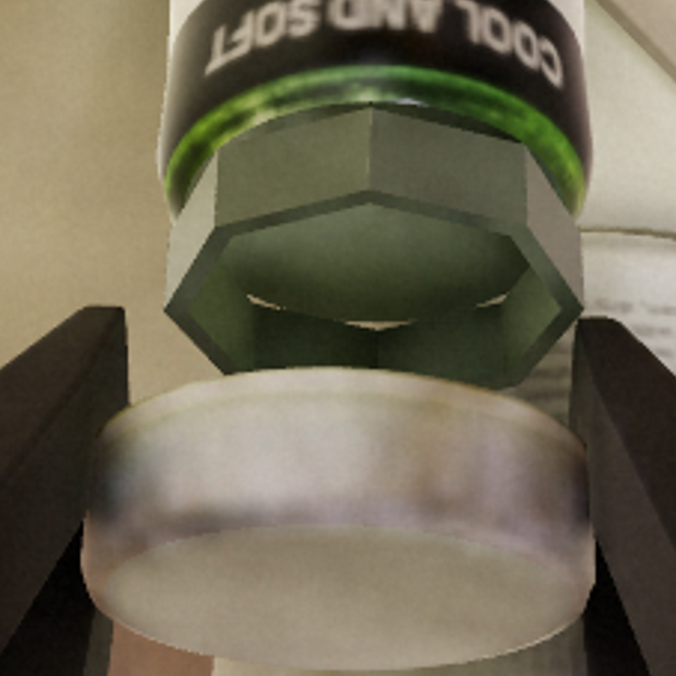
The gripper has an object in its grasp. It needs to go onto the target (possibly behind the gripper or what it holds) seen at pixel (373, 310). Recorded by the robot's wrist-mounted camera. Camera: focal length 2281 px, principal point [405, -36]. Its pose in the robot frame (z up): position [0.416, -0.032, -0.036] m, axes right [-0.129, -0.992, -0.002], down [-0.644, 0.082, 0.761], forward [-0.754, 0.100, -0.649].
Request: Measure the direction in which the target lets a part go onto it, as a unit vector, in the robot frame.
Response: [0.00, 0.00, -1.00]
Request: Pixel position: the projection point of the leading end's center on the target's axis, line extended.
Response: [372, 420]
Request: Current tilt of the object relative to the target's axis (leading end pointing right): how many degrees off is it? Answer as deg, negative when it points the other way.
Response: 1
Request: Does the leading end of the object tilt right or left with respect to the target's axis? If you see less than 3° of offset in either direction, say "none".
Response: none
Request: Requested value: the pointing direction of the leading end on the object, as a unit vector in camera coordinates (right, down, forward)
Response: [0.02, -0.84, 0.54]
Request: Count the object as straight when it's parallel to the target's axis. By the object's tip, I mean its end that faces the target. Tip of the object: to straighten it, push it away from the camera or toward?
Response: Away
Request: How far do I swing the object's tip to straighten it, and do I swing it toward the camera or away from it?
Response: 7°, away from the camera
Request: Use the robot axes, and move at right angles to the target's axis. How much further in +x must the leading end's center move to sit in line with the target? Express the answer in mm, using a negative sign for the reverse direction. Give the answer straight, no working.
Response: 5
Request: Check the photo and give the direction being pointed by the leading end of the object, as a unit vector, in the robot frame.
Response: [0.13, -0.03, -0.99]
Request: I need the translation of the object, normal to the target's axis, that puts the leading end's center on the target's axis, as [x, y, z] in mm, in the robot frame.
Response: [5.3, -2.8, 0.0]
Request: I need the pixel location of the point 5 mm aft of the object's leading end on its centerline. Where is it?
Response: [339, 538]
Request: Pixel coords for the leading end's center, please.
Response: [341, 463]
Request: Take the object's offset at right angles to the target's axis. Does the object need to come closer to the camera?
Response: Yes.
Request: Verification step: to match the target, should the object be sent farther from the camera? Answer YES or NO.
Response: NO
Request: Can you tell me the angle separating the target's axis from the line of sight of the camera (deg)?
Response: 58°
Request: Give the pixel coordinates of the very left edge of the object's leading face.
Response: [88, 457]
